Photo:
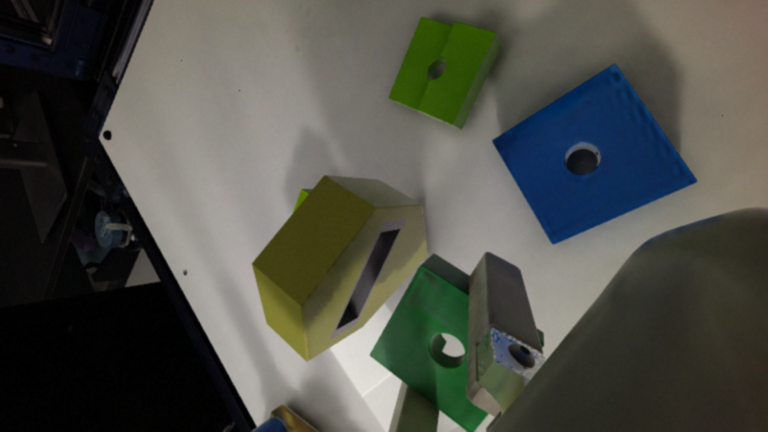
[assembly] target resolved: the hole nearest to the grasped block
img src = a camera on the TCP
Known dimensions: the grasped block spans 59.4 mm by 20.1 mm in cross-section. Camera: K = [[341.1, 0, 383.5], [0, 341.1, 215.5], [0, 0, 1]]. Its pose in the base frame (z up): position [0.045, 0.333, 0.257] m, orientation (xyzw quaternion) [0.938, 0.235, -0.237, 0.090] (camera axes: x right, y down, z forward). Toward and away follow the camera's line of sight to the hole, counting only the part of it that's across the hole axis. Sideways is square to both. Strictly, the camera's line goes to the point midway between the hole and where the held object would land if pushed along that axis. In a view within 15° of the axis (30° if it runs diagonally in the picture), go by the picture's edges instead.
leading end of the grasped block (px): [400, 304]
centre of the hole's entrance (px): [368, 279]
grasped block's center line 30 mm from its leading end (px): [451, 340]
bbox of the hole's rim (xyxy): [335, 228, 400, 330]
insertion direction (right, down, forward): [-0.78, -0.48, 0.40]
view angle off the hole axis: 70°
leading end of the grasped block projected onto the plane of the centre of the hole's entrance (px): [367, 279]

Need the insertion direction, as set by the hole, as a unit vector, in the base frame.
[-1.00, 0.00, 0.00]

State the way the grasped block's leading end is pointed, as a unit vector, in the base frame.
[-0.99, 0.04, 0.12]

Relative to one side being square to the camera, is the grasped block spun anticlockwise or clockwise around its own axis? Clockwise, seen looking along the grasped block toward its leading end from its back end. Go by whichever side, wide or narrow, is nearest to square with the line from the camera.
anticlockwise

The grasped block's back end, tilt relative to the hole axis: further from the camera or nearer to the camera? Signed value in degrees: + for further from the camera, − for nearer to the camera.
7

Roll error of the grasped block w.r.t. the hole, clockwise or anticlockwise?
anticlockwise

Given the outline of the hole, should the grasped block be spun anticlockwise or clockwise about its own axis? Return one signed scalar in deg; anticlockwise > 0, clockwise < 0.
-3
